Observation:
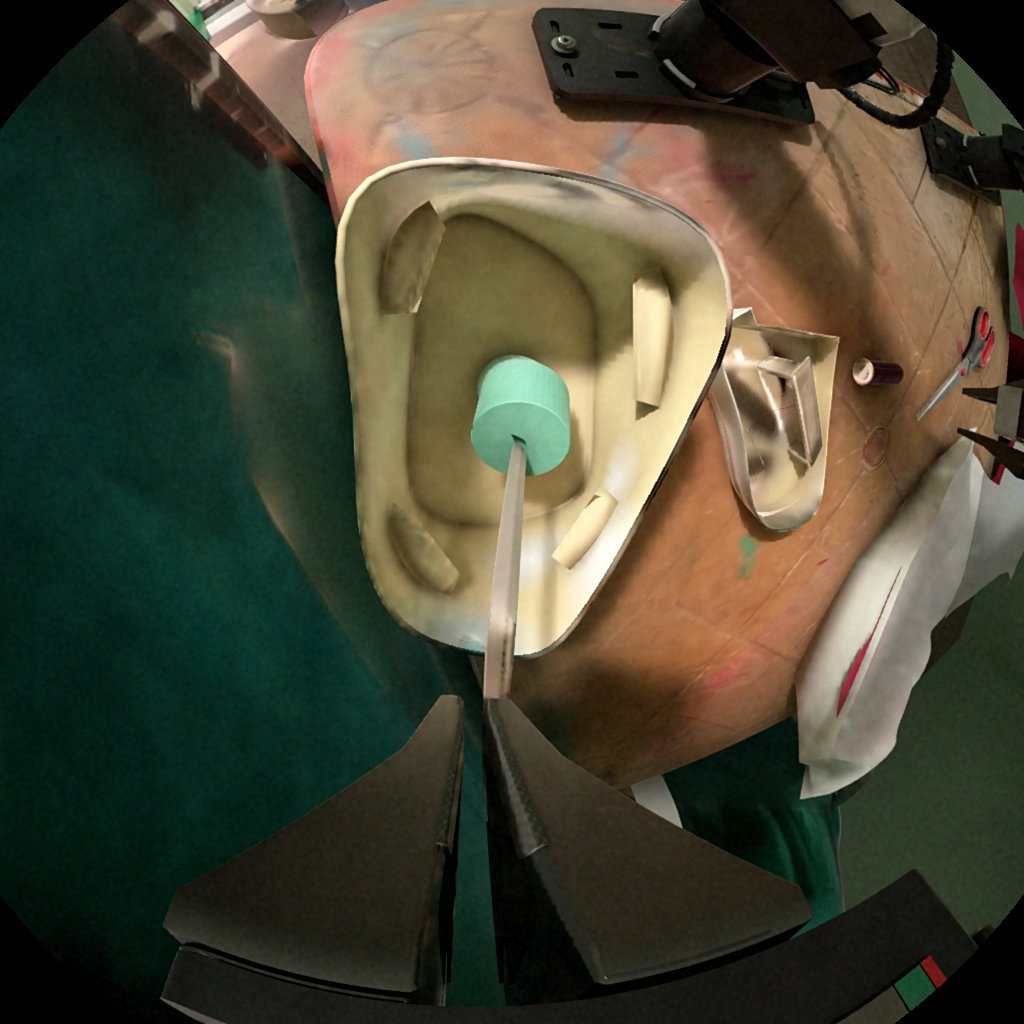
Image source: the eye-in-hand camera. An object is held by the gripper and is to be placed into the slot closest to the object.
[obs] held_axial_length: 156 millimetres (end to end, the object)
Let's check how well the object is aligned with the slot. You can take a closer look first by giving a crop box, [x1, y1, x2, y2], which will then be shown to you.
[480, 410, 580, 510]
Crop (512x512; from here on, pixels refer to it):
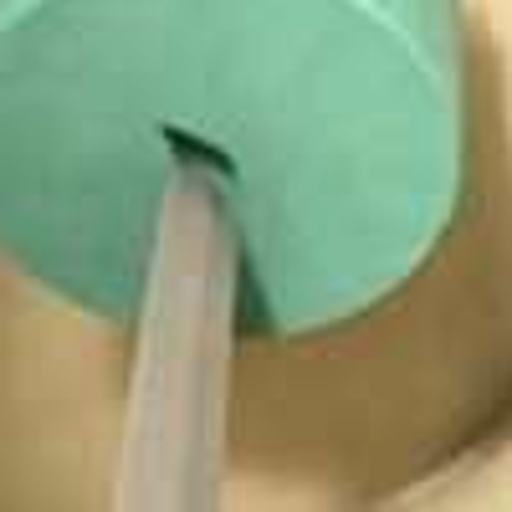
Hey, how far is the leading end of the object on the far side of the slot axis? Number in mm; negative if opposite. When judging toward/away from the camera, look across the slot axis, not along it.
1.9
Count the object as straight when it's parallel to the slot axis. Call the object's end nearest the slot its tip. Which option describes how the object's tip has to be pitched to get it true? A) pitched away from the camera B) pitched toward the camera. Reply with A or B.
B
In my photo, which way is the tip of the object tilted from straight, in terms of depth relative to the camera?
Away from the camera
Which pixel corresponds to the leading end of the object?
[205, 188]
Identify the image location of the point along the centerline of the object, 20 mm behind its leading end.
[194, 309]
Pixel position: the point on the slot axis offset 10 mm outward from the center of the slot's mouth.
[198, 239]
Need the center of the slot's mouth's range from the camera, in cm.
20.1 cm
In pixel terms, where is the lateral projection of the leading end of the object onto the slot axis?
[205, 172]
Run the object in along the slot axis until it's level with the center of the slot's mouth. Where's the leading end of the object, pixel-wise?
[206, 179]
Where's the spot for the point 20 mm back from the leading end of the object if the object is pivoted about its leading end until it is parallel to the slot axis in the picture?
[187, 347]
